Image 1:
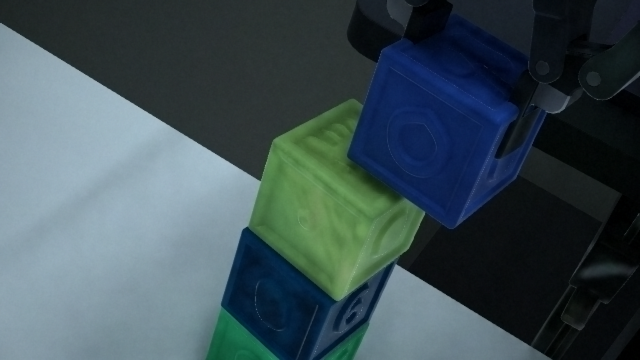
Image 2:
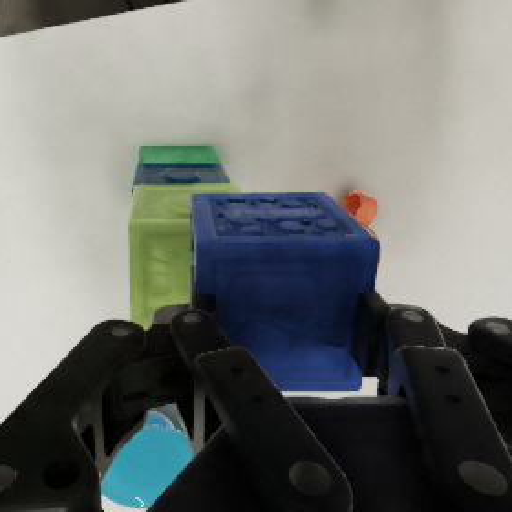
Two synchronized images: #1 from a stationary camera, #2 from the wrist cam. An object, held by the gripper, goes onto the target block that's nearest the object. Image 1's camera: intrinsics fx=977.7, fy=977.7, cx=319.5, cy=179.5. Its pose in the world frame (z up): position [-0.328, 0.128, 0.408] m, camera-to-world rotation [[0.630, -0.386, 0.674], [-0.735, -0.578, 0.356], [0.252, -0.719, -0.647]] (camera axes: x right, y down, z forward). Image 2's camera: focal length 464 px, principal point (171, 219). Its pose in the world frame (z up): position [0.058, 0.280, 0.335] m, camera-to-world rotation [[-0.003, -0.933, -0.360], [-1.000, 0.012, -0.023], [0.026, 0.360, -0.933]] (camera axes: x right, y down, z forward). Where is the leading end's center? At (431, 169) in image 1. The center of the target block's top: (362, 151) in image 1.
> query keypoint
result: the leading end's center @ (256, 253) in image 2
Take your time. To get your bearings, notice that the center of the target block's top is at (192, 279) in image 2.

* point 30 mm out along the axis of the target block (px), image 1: (383, 95)
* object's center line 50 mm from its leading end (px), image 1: (471, 70)
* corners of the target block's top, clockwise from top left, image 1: (273, 137), (352, 94), (448, 164), (373, 216)
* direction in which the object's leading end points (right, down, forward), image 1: [-0.24, 0.75, 0.61]
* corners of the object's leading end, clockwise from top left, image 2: (190, 192), (327, 190), (316, 308), (191, 309)
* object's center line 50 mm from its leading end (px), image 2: (280, 317)
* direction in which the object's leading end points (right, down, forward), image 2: [0.02, -0.33, 0.94]
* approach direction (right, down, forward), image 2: [-0.03, -0.36, 0.93]
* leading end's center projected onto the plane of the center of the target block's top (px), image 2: (254, 249)
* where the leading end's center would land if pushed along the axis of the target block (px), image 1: (429, 175)
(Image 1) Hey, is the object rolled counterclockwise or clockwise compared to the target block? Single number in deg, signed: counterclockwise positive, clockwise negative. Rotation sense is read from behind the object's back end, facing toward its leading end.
1
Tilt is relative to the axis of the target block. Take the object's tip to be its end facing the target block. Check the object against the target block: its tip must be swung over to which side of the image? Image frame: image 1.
Left
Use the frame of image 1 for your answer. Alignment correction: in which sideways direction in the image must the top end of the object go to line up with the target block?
Right
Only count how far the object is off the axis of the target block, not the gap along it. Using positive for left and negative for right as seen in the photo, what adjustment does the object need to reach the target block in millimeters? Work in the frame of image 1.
+29.4 mm
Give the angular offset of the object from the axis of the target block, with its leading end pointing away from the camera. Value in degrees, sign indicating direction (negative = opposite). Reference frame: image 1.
-2
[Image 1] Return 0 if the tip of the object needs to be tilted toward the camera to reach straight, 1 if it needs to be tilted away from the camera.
1
